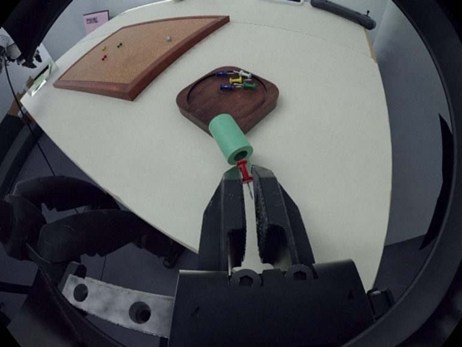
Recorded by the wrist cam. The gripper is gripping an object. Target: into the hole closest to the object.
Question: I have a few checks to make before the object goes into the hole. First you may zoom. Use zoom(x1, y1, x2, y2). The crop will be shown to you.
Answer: zoom(210, 130, 310, 230)
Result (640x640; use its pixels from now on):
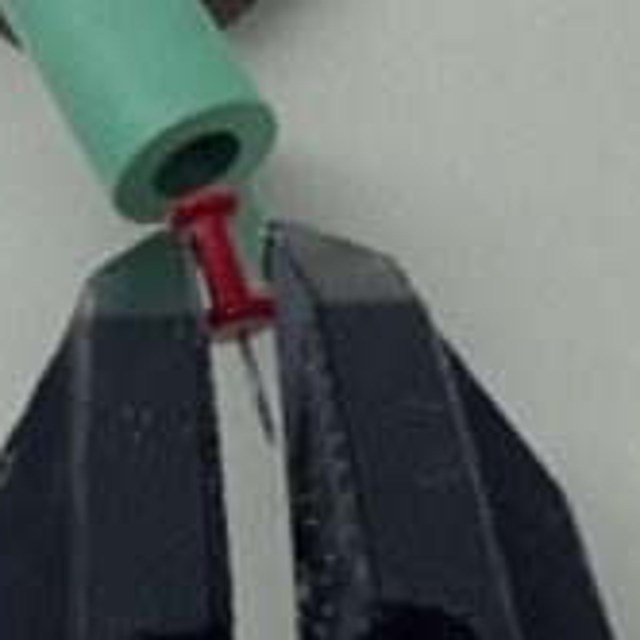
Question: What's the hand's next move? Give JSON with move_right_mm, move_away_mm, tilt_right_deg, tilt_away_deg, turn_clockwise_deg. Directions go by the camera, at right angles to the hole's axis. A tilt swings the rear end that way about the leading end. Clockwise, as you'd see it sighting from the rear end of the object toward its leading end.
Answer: {"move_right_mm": 1.5, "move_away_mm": 2.0, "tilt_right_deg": 13, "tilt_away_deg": -3, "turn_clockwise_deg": 0}
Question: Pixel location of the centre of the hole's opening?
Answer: (197, 165)
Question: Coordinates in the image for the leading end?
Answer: (201, 202)
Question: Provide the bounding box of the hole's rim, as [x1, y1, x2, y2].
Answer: [152, 131, 241, 198]
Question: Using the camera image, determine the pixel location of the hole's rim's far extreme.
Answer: (209, 185)
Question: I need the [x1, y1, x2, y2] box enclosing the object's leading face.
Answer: [164, 183, 238, 220]
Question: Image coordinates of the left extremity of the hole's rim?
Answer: (154, 191)
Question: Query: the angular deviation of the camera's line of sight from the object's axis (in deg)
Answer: 66°
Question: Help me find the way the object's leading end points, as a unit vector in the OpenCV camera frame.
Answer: [-0.24, -0.90, 0.36]
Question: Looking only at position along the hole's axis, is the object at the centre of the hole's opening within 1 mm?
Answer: No
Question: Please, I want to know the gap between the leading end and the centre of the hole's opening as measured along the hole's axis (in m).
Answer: 0.0047 m
